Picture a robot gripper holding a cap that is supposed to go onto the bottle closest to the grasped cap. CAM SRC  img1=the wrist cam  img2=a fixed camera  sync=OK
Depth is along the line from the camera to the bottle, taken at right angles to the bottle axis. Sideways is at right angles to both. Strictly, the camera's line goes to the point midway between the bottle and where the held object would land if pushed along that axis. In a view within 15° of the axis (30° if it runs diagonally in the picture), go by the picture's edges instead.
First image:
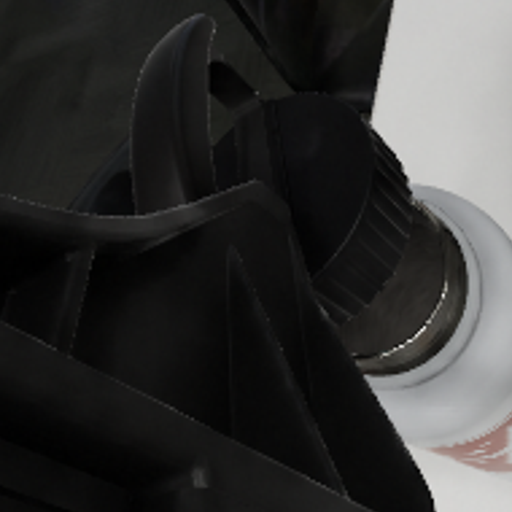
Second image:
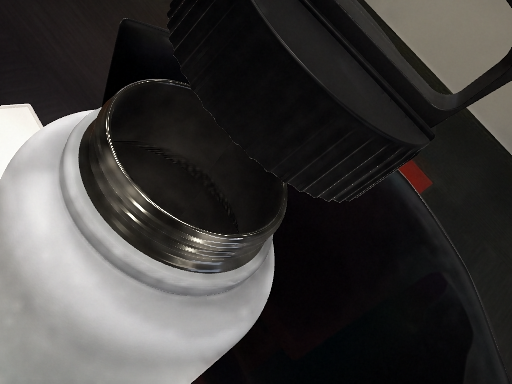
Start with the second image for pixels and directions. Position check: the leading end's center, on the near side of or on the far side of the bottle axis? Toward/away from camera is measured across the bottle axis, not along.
far side
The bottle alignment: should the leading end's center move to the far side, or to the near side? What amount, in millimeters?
3.7 mm to the near side
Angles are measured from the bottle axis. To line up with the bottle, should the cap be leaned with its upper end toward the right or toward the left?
Its upper end should be leaned toward the left.
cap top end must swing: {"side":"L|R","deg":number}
{"side":"L","deg":7.4}
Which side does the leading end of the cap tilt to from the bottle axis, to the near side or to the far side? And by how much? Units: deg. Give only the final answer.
5.4 degrees to the near side
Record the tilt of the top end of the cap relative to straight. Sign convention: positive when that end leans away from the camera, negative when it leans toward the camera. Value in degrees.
5.4°
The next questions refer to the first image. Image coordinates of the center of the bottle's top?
[359, 267]
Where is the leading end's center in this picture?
[309, 226]
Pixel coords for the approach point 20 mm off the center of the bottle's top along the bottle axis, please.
[334, 245]
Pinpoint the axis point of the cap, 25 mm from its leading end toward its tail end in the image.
[260, 187]
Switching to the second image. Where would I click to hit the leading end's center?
[275, 92]
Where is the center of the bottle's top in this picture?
[203, 152]
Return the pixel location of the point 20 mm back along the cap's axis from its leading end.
[330, 39]
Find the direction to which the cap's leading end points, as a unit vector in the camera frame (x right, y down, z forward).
[-0.65, 0.56, 0.52]
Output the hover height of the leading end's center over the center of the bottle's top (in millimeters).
27.0
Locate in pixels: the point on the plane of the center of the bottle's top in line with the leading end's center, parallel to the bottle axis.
[223, 158]
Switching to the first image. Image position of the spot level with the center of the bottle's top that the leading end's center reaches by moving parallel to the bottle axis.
[344, 256]
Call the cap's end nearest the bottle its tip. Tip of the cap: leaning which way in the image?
Right
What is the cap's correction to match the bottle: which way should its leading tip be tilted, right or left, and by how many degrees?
Left, 6.6 degrees
